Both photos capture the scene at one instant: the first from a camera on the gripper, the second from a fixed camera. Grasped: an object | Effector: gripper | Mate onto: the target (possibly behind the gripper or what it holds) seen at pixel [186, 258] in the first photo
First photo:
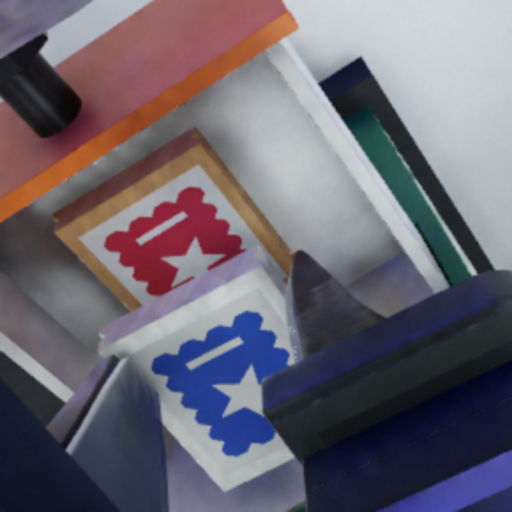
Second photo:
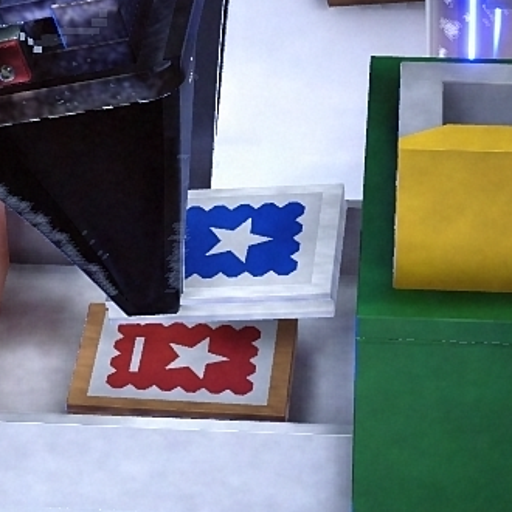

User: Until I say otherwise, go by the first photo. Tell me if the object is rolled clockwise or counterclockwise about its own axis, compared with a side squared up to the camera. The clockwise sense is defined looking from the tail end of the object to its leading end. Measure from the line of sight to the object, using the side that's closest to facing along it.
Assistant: Counterclockwise

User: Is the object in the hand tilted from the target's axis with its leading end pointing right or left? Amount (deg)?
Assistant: Right, 6°

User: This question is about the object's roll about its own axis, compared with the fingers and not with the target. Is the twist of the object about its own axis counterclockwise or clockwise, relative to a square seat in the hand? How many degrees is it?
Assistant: Clockwise, 1°

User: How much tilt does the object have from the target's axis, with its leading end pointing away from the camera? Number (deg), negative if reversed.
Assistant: 5

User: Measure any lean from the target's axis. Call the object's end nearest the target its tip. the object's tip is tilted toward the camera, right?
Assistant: no

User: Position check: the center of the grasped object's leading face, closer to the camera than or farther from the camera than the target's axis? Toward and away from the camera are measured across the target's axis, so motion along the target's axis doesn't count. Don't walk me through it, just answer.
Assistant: Farther

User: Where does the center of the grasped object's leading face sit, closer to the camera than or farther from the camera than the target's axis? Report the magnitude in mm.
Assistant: Farther, 8.3 mm
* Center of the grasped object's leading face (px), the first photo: (238, 364)
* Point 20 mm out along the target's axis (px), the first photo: (204, 330)
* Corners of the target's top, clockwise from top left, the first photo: (52, 232), (201, 142), (306, 282), (173, 359)
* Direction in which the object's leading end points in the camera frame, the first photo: [-0.13, -0.50, 0.85]
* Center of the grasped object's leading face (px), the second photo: (230, 265)
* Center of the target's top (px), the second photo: (184, 357)
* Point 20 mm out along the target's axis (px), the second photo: (181, 275)
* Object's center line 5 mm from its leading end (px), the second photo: (226, 244)
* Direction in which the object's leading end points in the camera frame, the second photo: [0.16, 0.74, 0.66]
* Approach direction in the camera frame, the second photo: [0.03, 0.78, 0.62]
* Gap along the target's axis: 22.1 mm
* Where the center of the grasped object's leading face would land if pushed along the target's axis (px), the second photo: (232, 356)
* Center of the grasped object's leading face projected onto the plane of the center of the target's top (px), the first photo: (216, 284)
